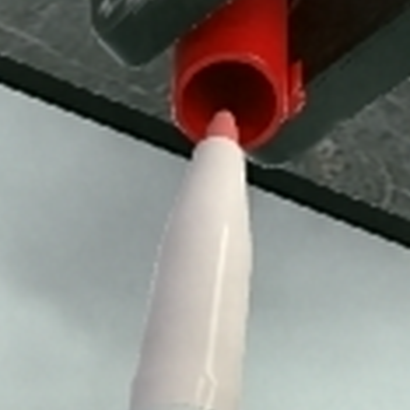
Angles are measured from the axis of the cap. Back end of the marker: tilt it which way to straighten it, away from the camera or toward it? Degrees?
Toward the camera, 14°
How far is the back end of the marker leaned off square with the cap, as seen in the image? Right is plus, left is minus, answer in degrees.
-5°
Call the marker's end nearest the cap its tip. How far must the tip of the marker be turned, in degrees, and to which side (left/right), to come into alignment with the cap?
5 degrees, left
